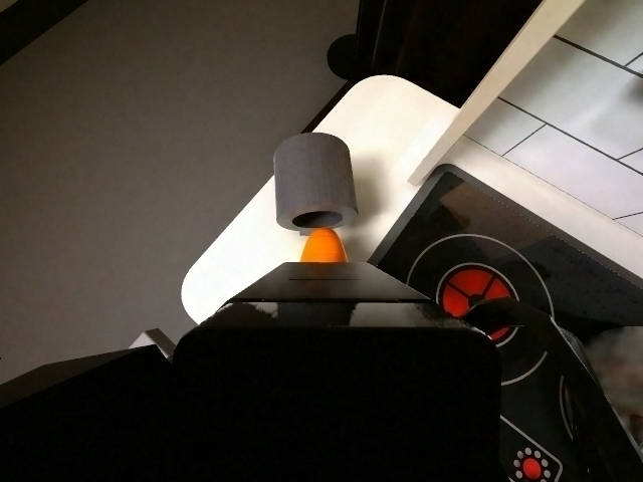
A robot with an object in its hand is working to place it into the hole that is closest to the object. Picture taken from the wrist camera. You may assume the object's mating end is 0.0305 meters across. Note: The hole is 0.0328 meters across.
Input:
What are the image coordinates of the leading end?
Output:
(324, 228)

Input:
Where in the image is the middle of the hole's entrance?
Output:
(317, 220)

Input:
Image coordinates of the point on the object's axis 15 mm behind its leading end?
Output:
(323, 251)

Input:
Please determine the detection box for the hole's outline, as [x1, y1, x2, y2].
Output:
[292, 211, 343, 228]

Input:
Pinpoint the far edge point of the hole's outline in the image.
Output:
(318, 227)

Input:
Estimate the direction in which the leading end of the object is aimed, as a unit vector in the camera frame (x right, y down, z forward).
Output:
[0.01, -0.98, 0.22]

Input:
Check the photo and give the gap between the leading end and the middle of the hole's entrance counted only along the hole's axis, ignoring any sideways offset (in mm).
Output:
4.9 mm

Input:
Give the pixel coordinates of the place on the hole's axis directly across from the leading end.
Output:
(318, 227)

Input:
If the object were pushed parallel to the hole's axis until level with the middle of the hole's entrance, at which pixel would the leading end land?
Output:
(323, 220)

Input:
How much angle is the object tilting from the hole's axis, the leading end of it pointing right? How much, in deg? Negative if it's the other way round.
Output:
6

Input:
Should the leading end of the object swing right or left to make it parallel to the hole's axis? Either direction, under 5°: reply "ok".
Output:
left

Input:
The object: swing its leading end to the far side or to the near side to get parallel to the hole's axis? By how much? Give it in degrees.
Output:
0°

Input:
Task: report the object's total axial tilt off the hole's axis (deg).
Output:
6°
